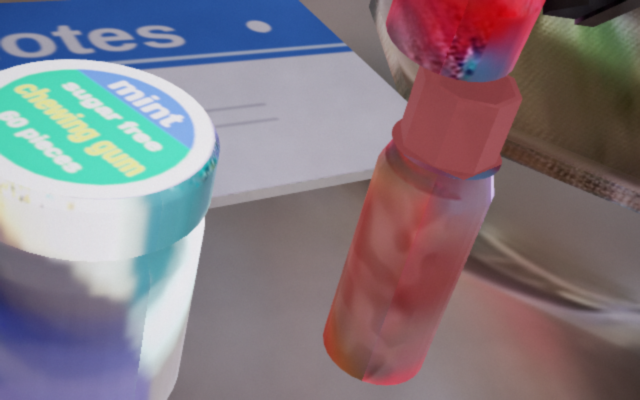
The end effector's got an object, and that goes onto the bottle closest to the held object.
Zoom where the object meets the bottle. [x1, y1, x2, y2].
[290, 0, 600, 310]
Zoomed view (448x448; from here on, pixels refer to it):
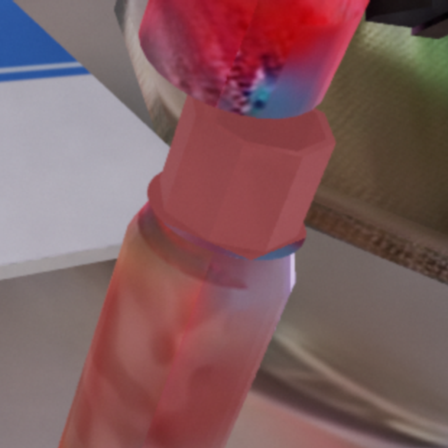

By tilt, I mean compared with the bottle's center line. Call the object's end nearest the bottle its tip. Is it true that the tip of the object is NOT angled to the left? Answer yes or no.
no

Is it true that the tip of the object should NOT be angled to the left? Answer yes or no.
yes

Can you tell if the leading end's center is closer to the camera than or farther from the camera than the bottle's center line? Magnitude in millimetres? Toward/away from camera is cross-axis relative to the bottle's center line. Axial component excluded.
Closer, 3.4 mm

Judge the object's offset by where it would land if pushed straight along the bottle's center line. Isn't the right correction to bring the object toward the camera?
No

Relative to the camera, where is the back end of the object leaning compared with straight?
Toward the camera

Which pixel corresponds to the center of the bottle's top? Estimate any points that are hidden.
(262, 114)

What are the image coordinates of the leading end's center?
(232, 59)

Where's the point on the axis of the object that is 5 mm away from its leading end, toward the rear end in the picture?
(243, 30)

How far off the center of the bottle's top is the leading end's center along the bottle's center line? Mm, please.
8.5 mm

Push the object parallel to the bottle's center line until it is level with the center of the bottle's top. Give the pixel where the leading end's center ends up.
(215, 109)
